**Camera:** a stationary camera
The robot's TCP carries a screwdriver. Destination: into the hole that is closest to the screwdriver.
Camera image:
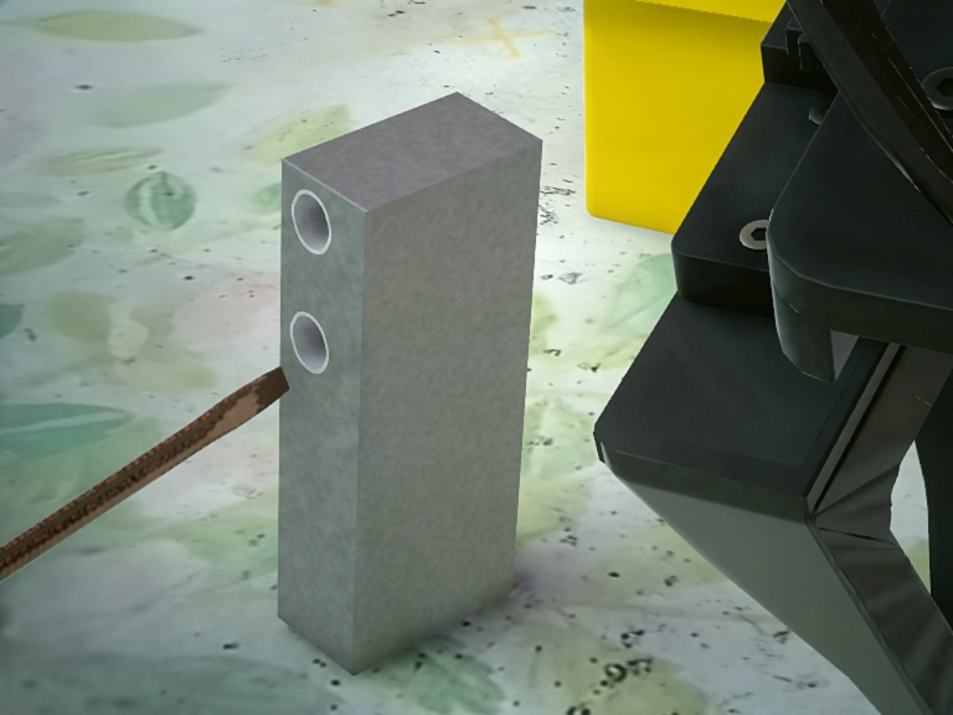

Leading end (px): x=284, y=377
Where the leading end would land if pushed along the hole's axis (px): x=299, y=371
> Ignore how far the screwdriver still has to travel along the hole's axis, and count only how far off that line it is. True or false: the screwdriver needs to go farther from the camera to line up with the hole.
False
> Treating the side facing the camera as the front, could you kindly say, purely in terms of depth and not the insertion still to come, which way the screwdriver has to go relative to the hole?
Toward the front
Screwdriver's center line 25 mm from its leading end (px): x=180, y=446
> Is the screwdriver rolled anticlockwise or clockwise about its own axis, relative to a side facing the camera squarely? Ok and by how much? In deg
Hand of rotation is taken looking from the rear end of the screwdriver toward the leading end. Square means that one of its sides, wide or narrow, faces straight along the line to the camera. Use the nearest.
30° clockwise
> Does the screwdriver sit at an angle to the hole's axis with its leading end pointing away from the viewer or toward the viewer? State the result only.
Toward
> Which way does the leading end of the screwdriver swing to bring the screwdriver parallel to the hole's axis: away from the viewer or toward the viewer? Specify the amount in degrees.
8° away
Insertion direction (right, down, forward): [0.74, -0.34, 0.58]
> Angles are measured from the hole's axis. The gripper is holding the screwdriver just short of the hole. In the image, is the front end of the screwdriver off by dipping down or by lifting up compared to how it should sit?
up
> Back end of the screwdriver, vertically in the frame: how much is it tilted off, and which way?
9°, down
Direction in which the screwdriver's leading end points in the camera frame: [0.74, -0.51, 0.44]
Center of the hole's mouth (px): x=309, y=342
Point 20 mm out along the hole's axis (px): x=224, y=379
